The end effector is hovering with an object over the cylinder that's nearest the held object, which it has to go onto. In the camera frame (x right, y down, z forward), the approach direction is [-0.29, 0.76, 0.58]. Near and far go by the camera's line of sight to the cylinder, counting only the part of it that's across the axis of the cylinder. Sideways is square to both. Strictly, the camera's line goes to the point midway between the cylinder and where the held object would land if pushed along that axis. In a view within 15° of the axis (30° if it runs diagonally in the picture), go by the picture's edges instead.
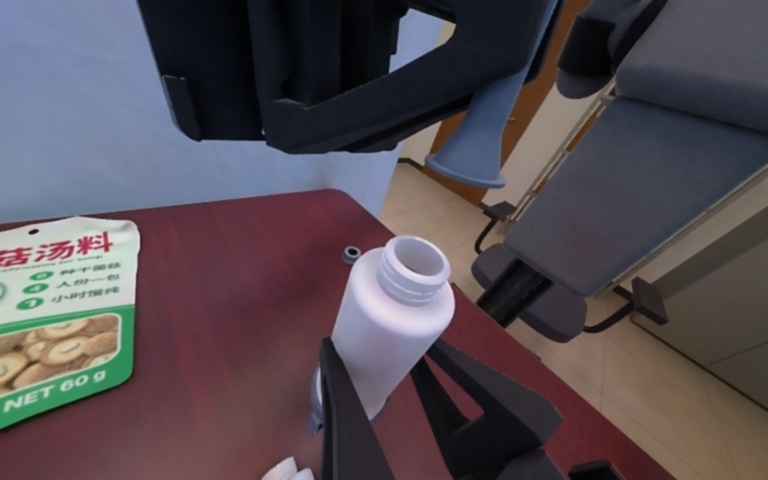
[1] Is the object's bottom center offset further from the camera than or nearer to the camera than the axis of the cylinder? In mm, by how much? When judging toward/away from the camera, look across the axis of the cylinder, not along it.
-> 0.6 mm further
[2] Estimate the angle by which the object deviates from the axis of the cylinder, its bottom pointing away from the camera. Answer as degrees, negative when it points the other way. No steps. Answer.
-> 0
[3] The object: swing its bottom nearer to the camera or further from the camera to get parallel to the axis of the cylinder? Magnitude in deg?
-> 0°
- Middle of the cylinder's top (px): (419, 255)
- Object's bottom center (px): (463, 171)
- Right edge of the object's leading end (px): (504, 184)
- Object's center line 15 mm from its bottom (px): (488, 110)
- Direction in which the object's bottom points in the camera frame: [-0.21, 0.80, 0.56]
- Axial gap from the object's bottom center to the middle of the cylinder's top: 32.1 mm
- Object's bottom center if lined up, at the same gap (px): (463, 171)
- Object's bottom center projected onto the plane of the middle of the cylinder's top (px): (419, 254)
